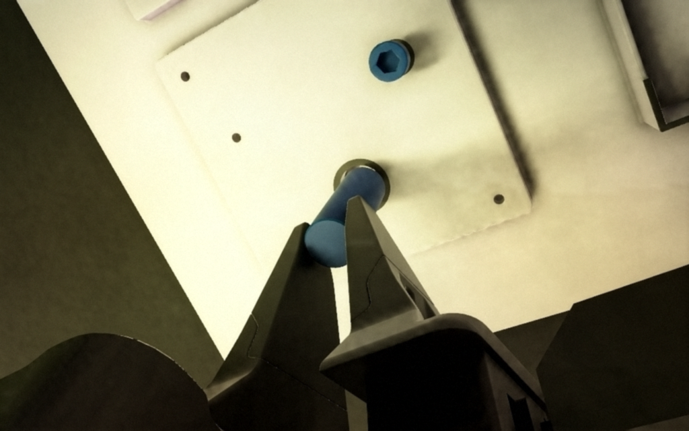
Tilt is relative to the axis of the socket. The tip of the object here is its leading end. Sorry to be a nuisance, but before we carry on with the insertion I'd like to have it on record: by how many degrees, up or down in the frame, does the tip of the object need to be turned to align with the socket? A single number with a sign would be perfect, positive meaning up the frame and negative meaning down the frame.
-4°

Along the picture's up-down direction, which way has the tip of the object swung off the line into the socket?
Upward

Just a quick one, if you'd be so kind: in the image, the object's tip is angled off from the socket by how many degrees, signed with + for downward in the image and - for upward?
-4°

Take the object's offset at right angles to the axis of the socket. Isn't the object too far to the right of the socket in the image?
Yes

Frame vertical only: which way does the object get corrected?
Toward the bottom
